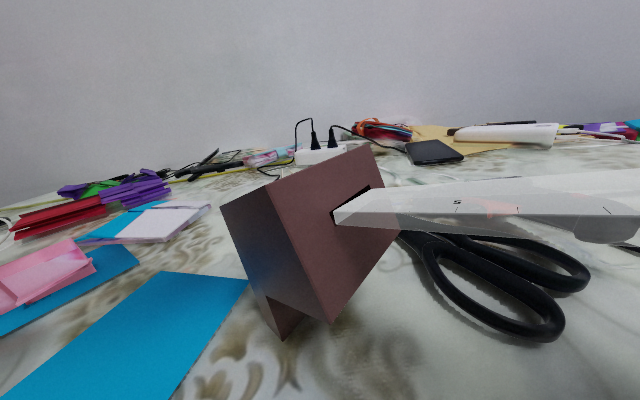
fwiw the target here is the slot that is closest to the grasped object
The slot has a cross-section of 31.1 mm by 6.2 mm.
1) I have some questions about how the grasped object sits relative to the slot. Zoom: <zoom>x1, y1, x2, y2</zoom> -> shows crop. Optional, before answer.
<zoom>270, 10, 640, 380</zoom>
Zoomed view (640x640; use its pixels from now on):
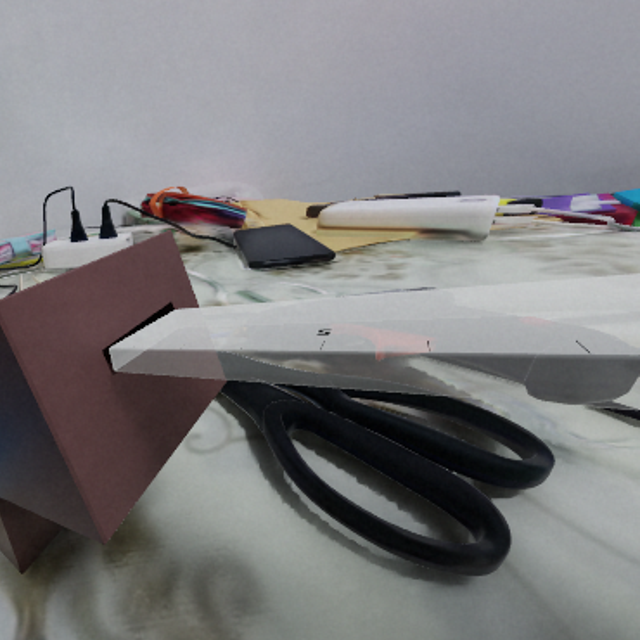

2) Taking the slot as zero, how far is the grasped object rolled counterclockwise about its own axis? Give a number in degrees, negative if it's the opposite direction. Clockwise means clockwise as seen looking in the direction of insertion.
-5

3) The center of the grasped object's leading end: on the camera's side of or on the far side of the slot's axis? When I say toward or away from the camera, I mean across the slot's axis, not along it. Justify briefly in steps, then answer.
Leading end at (147, 336), slot at (145, 334)
Gap along the axis ≈ 1.7 mm
Pushed straight in, it lands at (141, 337)
Its miss has a component of 4.5 px towards the camera
Scale that way ≈ 2.58 px/mm
Offset = 4.5 / 2.58 = 1.7 mm
Answer: camera's side

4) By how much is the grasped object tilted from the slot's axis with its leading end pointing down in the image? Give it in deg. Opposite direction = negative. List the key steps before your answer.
Leading end at (147, 336)
50 mm back along its center line: (464, 331)
If it were straight, that would be at (459, 282)
The difference has a component of 51.2 px down in the image
At about 7.73 px/mm, that's 51.2 / 7.73 = 6.6 mm
Its rear end leans asin(6.6 / 50) = 8° that way, so its leading end points up in the image
Answer: -8

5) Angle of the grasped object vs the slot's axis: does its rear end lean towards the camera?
no

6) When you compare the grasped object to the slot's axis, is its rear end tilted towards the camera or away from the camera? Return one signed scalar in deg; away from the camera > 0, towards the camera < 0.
4
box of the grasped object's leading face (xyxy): [106, 309, 178, 372]
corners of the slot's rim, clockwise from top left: (101, 350), (171, 301), (179, 321), (112, 376)
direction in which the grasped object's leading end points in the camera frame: [-0.72, 0.03, 0.69]
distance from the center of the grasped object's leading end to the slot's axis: 1.9 mm
